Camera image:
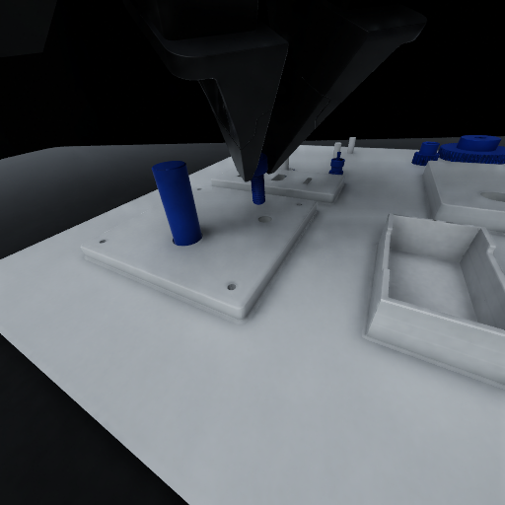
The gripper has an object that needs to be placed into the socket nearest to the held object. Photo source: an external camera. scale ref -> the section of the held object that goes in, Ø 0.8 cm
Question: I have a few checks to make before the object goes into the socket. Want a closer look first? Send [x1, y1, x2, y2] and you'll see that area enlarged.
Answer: [210, 160, 310, 260]
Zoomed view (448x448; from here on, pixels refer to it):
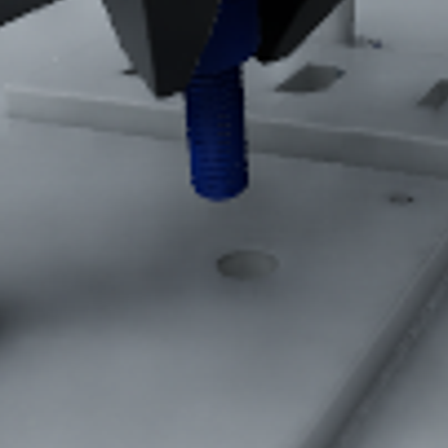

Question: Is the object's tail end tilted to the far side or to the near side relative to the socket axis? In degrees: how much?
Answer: Near side, 10°

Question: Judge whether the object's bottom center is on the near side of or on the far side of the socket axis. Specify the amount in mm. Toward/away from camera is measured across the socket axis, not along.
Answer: Far side, 5.2 mm

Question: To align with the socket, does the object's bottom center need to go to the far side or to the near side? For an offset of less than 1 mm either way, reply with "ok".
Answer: Near side

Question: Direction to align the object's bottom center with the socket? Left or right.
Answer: Right

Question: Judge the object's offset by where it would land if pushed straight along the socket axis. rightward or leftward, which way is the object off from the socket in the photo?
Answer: leftward
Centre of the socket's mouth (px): [247, 263]
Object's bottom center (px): [220, 184]
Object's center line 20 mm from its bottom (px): [210, 51]
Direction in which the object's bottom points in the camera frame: [0.08, 0.70, 0.71]
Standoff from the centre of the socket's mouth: 10.0 mm
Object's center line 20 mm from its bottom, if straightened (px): [214, 41]
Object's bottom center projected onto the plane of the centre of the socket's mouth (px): [222, 247]
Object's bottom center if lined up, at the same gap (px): [245, 198]
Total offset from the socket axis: 6.3 mm
